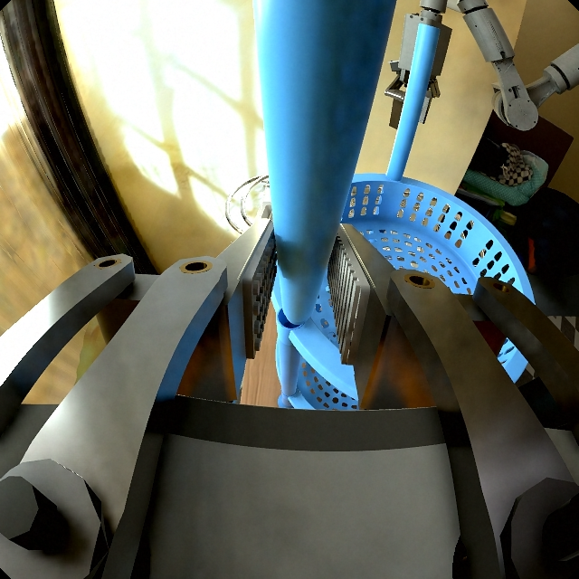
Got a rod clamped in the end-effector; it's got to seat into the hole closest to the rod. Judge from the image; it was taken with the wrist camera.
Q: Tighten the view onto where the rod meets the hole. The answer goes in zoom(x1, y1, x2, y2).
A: zoom(250, 250, 350, 350)
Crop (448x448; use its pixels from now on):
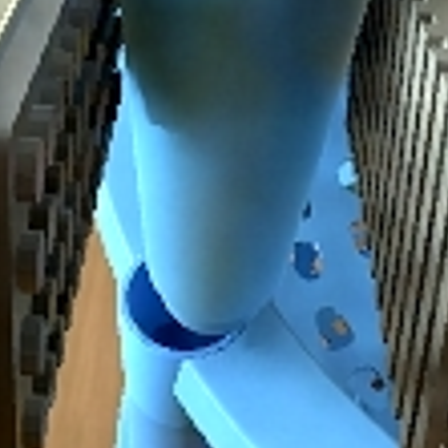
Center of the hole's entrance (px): (185, 297)
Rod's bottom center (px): (213, 284)
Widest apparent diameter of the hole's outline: 116 px
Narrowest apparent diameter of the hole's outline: 101 px
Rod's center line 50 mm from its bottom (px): (223, 185)
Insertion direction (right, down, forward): [-0.01, 0.56, 0.83]
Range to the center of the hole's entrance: 20.7 cm
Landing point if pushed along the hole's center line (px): (212, 297)
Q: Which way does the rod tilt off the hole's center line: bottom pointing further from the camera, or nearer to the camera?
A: Further
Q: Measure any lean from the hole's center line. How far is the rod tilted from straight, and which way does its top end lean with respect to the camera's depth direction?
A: 15 degrees, top end toward the camera
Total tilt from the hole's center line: 15°
